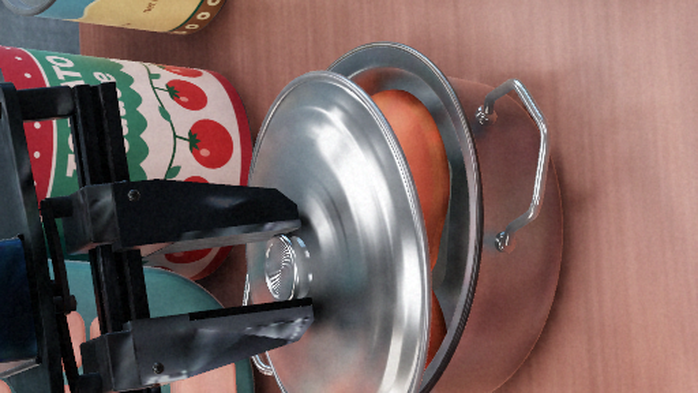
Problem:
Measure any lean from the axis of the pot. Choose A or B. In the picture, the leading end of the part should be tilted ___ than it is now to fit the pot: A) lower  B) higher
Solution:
A
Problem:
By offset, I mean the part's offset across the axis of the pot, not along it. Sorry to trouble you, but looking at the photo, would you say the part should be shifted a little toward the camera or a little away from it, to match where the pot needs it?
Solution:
away
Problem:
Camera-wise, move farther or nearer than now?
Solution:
Farther
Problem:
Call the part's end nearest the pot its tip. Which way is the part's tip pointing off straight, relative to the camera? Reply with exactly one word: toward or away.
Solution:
toward
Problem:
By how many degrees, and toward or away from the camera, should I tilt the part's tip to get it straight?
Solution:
5 degrees, away from the camera.
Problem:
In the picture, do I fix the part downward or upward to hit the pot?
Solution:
Fix it upward in the picture.
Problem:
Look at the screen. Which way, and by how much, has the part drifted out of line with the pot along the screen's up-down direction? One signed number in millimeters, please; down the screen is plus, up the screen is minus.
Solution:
+7 mm
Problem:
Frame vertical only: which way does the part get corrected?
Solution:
Toward the top
